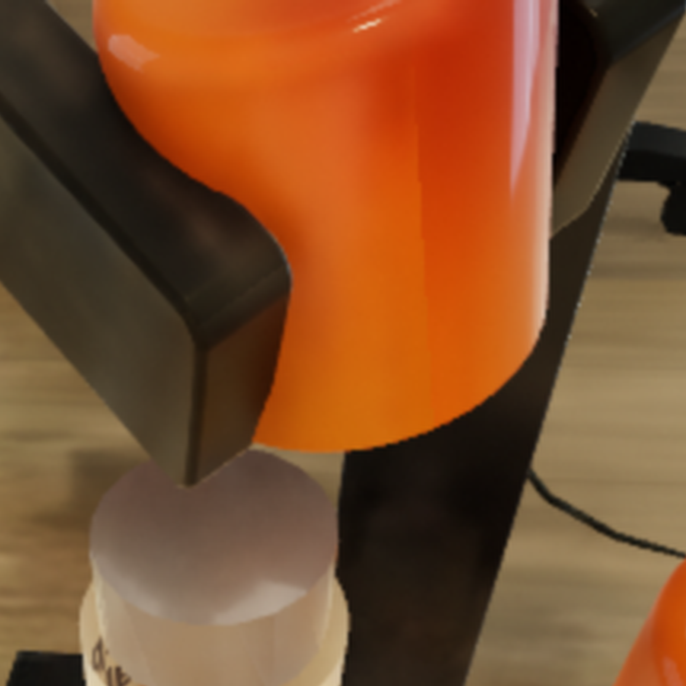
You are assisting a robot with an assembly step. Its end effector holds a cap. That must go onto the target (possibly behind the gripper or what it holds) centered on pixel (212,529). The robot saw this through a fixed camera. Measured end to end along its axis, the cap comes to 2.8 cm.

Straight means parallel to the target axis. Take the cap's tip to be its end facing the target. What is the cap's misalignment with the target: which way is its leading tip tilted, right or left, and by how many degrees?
Right, 11 degrees
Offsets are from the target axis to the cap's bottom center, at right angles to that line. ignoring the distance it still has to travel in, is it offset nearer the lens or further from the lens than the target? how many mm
further from the lens, 4.5 mm
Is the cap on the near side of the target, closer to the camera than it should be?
No
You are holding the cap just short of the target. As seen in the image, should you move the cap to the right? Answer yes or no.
No
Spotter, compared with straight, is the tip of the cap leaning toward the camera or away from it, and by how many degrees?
Away from the camera, 3°
